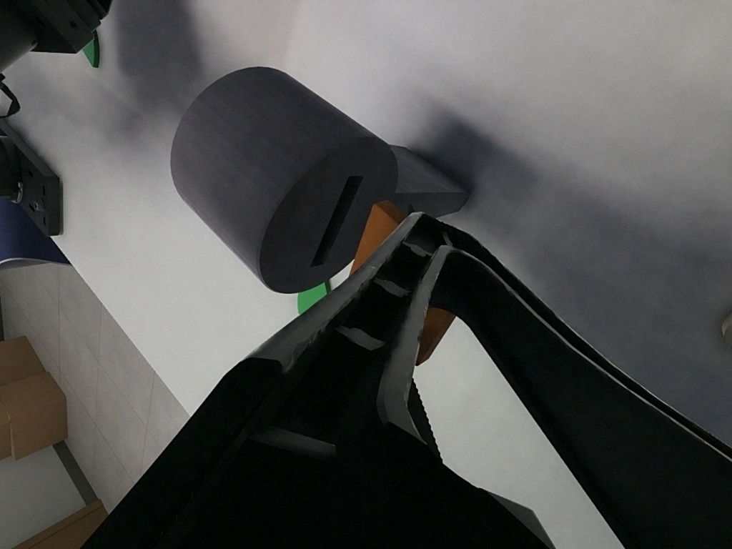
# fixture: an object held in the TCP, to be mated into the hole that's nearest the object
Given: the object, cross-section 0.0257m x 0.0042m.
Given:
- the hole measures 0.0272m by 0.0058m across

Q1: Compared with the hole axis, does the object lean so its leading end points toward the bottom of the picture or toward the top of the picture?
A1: Up
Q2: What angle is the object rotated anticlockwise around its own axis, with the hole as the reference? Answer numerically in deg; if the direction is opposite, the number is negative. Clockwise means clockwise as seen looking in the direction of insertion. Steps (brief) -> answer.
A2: Across its leading end, its midline runs from (349, 286) to (380, 200)
Matched to the hole, that would run from (341, 289) to (388, 199)
So it's rolled about 12° anticlockwise
So: 12
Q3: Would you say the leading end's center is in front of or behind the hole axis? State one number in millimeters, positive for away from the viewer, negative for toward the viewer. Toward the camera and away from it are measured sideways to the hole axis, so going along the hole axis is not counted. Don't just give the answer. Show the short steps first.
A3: Leading end at (363, 247), hole at (335, 223)
Gap along the axis ≈ 13.2 mm
Pushed straight in, it lands at (324, 214)
Its miss has a component of 14.2 px toward the viewer
Scale that way ≈ 2.12 px/mm
Offset = 14.2 / 2.12 = 6.7 mm
So: -6.7
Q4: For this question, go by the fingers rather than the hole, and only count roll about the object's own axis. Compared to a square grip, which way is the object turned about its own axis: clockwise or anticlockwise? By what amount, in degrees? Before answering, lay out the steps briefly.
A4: Across its leading end, its midline runs from (349, 286) to (380, 200)
Square in the fingers, that would run from (342, 289) to (388, 199)
So it's rolled about 11° anticlockwise
So: Anticlockwise, 11°
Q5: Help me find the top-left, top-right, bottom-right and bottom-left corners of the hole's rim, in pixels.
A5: (348, 176), (364, 175), (324, 263), (309, 267)
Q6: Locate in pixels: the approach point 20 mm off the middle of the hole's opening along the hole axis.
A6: (392, 272)
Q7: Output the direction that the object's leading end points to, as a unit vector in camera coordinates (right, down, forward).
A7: [-0.64, -0.64, 0.43]
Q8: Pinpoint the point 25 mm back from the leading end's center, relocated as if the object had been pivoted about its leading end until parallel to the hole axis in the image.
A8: (449, 320)
